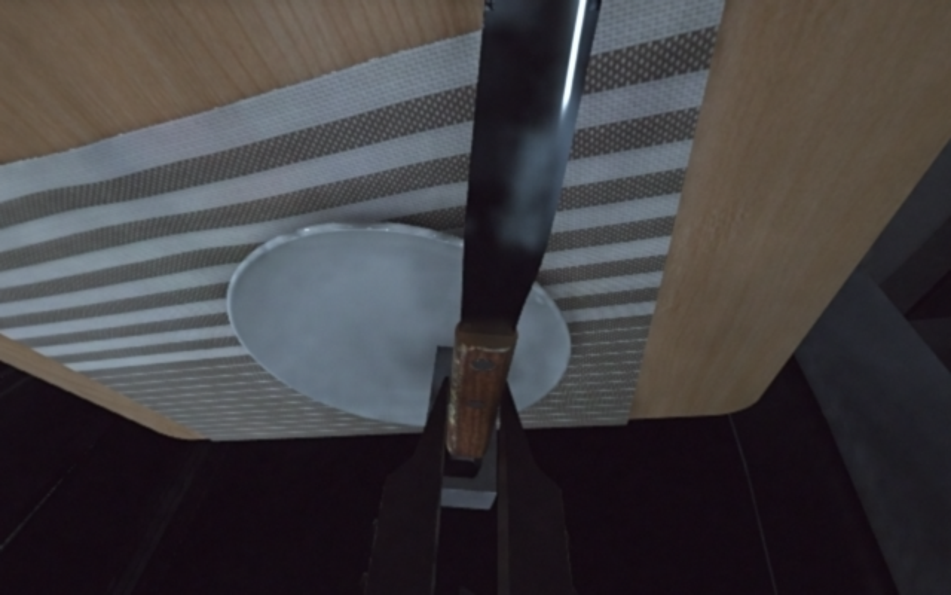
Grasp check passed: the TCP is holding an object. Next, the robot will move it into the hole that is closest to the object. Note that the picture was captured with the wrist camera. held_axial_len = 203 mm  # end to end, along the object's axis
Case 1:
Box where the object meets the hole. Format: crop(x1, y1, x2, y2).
crop(380, 350, 540, 510)
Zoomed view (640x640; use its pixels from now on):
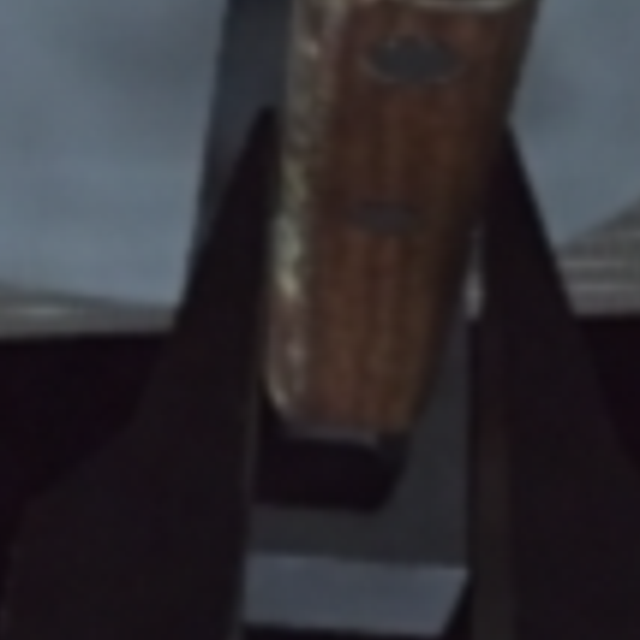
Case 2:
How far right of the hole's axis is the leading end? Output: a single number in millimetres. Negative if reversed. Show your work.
Leading end at [351, 376], hole at [314, 436]
Gap along the axis ≈ 23.3 mm
Pushed straight in, it lands at [340, 442]
Its miss has a component of 26.5 px right
Scale that way ≈ 7.8 px/mm
Offset = 26.5 / 7.8 = 3.4 mm
Answer: 3.4
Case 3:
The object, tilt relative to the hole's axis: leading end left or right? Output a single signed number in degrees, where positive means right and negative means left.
0
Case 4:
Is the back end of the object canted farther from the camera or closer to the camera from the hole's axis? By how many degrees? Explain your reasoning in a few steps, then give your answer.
Leading end at [351, 376]
50 mm back along its center line: [379, 216]
If it were straight, that would be at [384, 174]
The difference has a component of 41.8 px closer to the camera
At about 10.42 px/mm, that's 41.8 / 10.42 = 4.0 mm
Its back end leans asin(4.0 / 50) = 5° that way, so its leading end points farther from the camera
Answer: closer, 5°
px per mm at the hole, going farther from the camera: 8.1
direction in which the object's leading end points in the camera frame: [-0.07, 0.62, 0.78]
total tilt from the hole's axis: 5°
